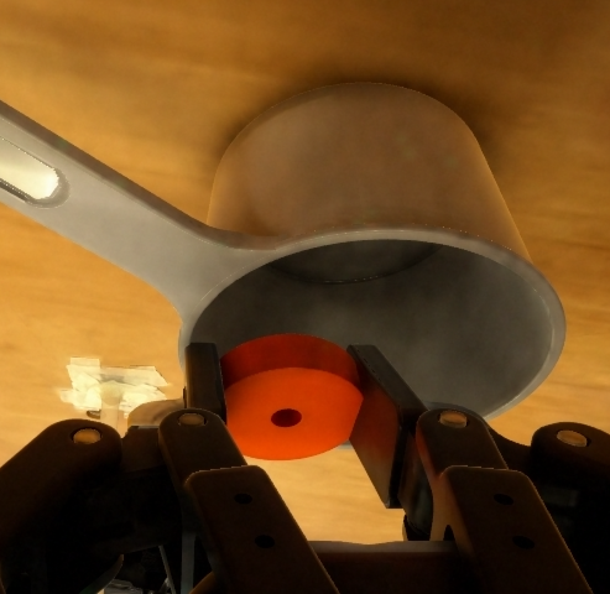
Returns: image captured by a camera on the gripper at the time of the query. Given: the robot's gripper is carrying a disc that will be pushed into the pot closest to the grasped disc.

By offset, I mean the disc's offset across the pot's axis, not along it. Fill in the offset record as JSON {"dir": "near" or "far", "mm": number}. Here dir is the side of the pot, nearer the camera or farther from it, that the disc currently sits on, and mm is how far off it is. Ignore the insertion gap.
{"dir": "far", "mm": 3.3}
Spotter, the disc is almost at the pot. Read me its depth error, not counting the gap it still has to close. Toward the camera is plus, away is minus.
-3.3 mm
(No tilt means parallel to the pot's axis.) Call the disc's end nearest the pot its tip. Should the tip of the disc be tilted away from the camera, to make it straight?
No
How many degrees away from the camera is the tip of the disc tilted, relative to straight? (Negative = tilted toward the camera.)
4°
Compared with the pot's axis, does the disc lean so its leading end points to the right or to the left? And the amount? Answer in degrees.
Left, 6°
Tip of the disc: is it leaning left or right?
Left.
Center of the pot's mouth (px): [361, 362]
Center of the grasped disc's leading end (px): [281, 384]
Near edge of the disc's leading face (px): [274, 334]
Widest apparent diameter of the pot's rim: 362 px
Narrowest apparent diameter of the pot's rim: 205 px
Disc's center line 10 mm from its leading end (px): [286, 418]
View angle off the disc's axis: 52°
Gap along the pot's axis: 3.1 mm
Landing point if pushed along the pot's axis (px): [281, 373]
